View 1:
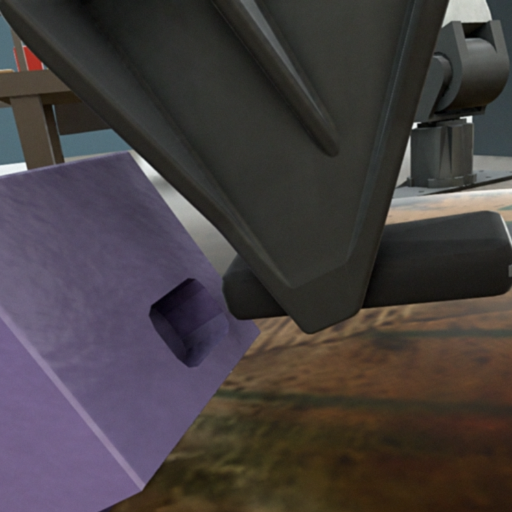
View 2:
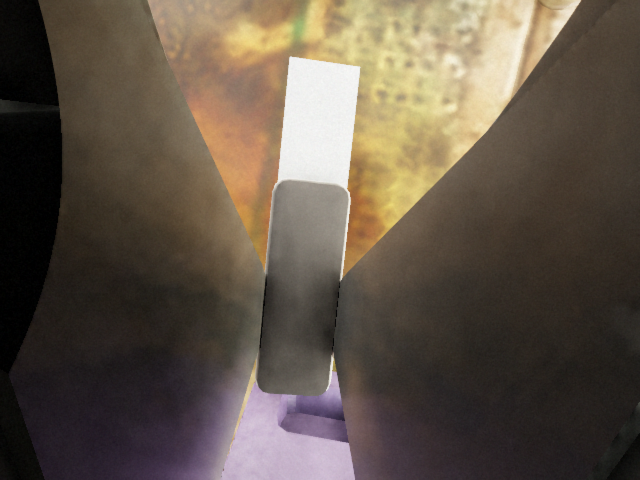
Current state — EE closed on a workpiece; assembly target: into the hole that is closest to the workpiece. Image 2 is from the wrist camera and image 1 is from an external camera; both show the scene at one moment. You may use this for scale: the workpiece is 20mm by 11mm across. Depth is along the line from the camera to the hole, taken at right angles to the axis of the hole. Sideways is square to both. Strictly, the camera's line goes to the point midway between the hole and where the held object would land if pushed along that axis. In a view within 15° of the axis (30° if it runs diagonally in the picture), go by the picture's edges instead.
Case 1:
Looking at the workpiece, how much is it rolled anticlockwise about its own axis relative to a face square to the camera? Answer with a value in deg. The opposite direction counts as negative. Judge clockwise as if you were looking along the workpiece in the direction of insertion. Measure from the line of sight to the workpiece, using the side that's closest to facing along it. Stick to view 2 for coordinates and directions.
+3

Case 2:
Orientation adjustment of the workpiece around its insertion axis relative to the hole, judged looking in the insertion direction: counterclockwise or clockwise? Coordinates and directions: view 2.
clockwise

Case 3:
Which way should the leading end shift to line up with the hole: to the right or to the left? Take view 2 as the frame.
right

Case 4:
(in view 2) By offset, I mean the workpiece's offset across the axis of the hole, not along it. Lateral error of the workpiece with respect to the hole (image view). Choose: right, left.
Left

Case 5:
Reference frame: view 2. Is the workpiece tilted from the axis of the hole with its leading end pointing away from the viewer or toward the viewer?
toward
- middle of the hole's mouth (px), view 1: [192, 319]
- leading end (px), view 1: [232, 282]
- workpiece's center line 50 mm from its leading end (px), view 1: [476, 252]
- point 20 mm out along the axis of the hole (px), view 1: [263, 272]
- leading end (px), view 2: [291, 389]
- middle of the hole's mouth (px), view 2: [321, 410]
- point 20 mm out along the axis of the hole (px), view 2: [328, 361]
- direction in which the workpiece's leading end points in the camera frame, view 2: [-0.10, 0.99, 0.06]
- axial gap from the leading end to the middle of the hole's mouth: 8 mm
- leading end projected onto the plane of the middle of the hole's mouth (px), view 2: [290, 408]
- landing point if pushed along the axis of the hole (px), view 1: [206, 300]
